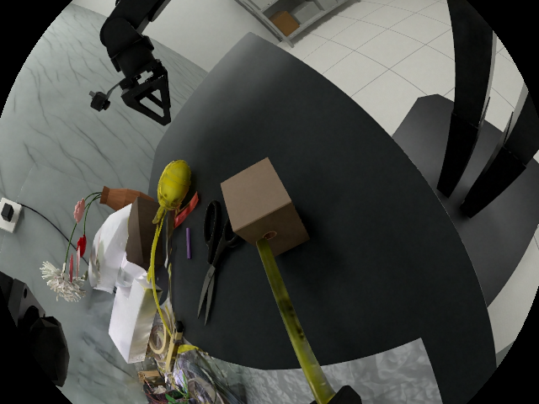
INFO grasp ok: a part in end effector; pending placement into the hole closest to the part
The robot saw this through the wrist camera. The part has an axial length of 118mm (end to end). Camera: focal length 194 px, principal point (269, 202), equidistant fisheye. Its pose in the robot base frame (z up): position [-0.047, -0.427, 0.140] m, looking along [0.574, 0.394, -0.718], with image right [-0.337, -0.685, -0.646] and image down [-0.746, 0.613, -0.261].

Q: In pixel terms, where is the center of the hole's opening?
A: (269, 235)

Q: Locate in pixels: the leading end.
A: (261, 240)

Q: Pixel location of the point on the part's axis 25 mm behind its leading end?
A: (273, 274)

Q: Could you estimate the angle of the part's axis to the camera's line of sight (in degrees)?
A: 56.7

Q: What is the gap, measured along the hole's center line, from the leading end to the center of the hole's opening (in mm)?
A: 1.7

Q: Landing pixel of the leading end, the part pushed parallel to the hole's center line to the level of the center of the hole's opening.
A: (260, 237)

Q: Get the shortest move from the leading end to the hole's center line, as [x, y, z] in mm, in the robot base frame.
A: [0.0, -4.1, -5.0]

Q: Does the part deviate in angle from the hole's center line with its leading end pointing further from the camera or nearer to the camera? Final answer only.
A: Further

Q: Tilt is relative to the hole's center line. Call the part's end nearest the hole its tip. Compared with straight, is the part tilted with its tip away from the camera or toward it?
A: It's tilted with its tip away from the camera.

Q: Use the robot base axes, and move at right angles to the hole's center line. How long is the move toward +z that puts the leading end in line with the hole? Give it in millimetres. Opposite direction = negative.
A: -5.0

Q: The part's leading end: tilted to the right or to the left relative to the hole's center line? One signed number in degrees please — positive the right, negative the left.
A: 0.1

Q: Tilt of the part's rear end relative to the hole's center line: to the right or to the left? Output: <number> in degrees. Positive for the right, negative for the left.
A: -0.1

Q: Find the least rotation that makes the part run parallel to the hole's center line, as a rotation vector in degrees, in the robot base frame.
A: [0, -6, -4]

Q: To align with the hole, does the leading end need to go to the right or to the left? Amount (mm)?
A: 6.2 mm right

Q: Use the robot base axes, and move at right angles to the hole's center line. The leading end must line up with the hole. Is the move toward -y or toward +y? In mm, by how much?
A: 4.1 mm -y

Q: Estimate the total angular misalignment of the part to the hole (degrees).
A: 7.7
